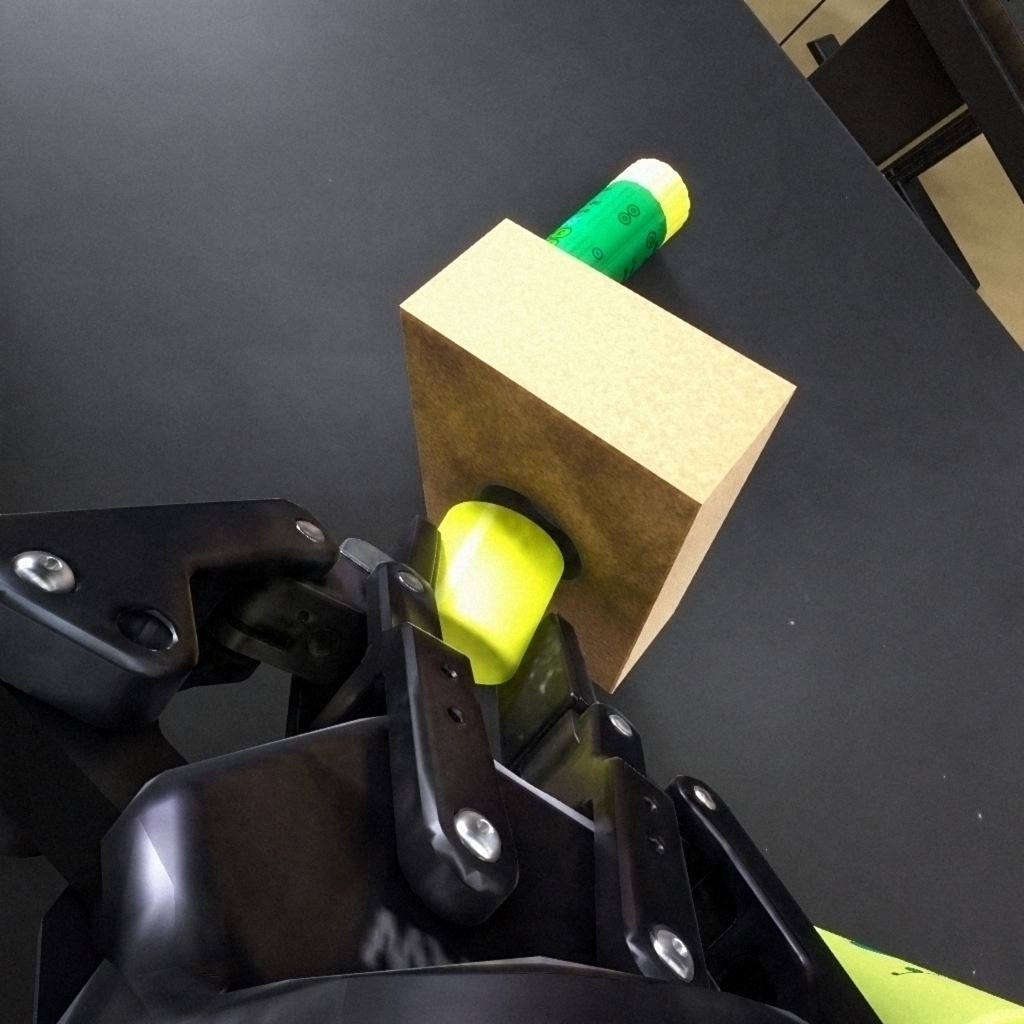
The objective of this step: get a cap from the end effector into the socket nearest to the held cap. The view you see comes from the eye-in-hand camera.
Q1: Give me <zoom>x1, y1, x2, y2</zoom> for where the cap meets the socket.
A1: <zoom>330, 370, 630, 670</zoom>
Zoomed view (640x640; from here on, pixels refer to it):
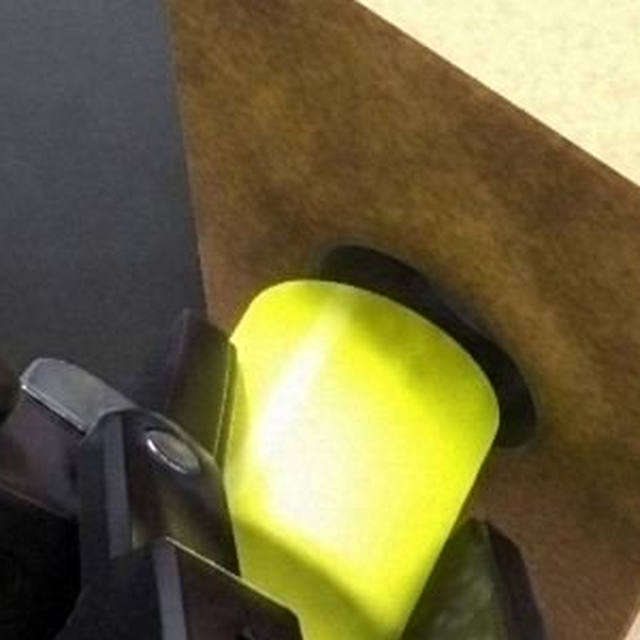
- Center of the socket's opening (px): [425, 349]
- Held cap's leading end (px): [371, 373]
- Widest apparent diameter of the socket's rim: 275 px
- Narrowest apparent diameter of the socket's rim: 109 px
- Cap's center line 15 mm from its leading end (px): [314, 481]
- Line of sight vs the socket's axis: 67 degrees
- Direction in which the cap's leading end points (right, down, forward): [0.40, -0.74, 0.55]
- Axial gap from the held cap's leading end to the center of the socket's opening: 0.009 m
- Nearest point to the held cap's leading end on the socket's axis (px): [378, 400]
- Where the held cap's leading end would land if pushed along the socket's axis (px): [419, 321]
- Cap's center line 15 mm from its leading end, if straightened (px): [282, 469]
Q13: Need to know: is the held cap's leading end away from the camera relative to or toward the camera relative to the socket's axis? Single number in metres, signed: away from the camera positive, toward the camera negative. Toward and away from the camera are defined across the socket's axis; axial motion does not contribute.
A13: -0.005
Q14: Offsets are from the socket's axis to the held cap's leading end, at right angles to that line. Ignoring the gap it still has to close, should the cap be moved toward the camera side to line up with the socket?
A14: No
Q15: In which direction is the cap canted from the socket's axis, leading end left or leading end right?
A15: Left
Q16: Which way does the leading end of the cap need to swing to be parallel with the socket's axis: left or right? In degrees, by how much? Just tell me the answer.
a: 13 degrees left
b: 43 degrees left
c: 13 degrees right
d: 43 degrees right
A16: c
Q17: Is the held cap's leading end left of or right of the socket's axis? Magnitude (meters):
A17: 0.003 m left
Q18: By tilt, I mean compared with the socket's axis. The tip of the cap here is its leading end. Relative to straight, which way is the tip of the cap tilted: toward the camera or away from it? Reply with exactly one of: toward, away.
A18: away
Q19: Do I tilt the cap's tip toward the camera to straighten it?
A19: Yes.
